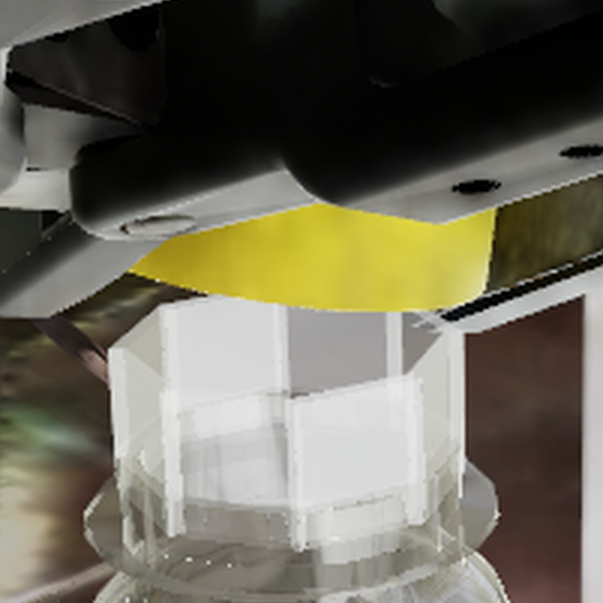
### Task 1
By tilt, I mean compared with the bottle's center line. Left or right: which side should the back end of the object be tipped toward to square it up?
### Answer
Left
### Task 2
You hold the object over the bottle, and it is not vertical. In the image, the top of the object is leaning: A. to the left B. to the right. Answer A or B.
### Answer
B
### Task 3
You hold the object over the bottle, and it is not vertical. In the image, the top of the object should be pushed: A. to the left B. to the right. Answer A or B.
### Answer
A
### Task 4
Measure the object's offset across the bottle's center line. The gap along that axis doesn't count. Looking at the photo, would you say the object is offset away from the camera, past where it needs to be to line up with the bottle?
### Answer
Yes
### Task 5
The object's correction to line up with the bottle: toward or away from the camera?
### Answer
Toward
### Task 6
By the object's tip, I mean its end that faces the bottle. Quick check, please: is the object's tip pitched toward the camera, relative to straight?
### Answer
Yes
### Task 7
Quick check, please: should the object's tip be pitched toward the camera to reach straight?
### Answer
No
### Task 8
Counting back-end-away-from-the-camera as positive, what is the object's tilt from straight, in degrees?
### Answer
6 degrees
